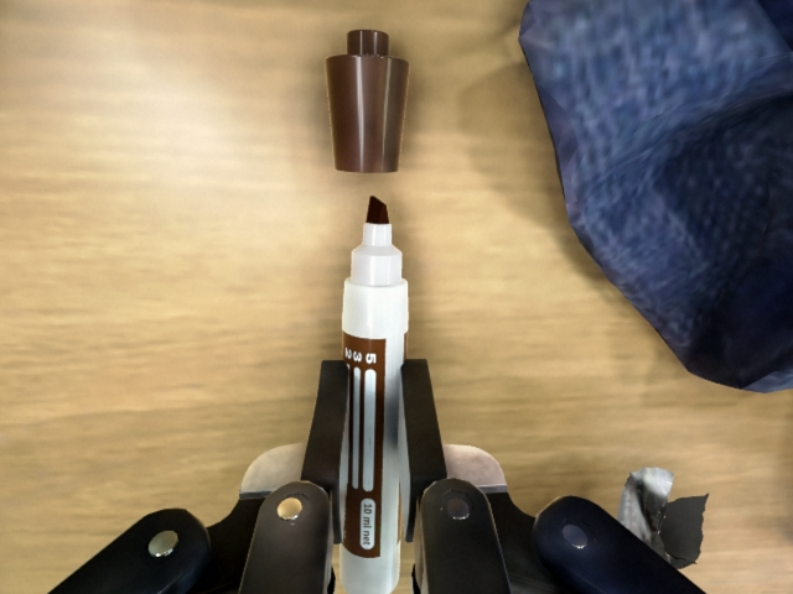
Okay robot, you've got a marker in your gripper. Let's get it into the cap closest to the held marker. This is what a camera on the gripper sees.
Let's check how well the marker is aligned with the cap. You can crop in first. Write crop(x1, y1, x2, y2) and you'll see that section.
crop(240, 140, 440, 340)
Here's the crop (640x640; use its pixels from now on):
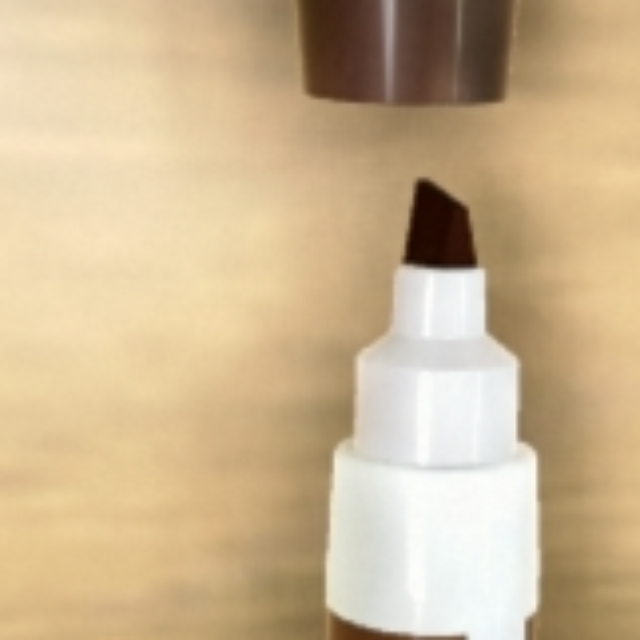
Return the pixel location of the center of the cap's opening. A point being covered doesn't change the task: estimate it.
(405, 97)
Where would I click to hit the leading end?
(437, 179)
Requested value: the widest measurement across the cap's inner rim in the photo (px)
185 px
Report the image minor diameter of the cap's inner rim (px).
14 px
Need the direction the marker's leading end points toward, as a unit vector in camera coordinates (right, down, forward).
[0.03, -0.97, -0.25]
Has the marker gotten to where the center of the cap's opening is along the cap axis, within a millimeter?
No
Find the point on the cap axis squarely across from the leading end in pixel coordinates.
(405, 174)
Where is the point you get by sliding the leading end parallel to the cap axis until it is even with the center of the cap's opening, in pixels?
(439, 101)
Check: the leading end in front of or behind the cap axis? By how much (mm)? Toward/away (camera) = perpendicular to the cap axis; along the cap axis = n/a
Can't tell exactly from this view: somewhere between 16 mm in front and 1 mm behind. I'd look again from closer, or from another side.
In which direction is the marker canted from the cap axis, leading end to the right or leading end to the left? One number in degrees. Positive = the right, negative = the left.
0
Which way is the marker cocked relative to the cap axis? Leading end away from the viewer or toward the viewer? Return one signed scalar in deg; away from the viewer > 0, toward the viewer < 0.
6
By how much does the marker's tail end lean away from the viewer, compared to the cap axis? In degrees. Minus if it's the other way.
-6
